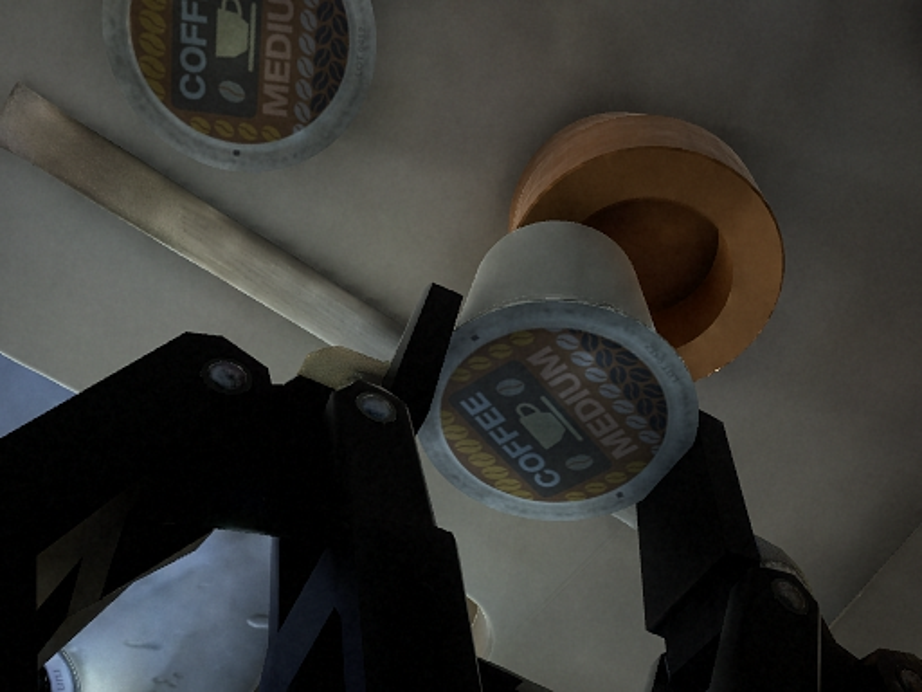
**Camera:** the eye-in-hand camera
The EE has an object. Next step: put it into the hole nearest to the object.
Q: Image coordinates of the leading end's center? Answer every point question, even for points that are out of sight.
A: [554, 293]
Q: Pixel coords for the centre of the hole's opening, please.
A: [641, 281]
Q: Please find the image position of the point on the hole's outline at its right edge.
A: [733, 274]
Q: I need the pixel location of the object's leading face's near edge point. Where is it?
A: [547, 219]
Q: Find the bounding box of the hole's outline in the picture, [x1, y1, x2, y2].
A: [553, 197, 732, 355]
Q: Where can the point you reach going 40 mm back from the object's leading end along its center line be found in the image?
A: [553, 404]
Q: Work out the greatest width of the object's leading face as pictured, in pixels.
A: 164 px
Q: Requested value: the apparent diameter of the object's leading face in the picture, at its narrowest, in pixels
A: 140 px
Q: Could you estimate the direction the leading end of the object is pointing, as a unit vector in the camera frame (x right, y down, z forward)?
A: [0.11, -0.57, 0.82]
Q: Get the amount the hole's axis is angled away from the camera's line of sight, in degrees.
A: 27°
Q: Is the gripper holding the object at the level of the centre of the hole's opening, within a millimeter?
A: no
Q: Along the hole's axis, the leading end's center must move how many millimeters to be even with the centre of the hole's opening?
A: 10 mm
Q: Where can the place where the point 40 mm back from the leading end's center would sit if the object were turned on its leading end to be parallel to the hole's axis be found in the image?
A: [550, 393]
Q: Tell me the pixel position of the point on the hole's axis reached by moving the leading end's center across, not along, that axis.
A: [644, 301]
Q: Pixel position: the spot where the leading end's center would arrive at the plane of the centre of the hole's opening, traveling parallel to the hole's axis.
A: [555, 273]
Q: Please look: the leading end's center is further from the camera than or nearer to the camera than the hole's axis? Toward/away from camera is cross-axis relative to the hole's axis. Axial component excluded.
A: nearer
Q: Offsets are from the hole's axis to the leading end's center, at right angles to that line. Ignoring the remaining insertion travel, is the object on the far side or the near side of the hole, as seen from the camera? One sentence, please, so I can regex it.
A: It is on the near side.
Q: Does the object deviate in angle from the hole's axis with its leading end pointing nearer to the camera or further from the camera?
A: nearer
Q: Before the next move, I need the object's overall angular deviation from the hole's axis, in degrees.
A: 4°
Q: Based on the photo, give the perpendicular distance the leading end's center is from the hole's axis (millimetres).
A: 20 mm
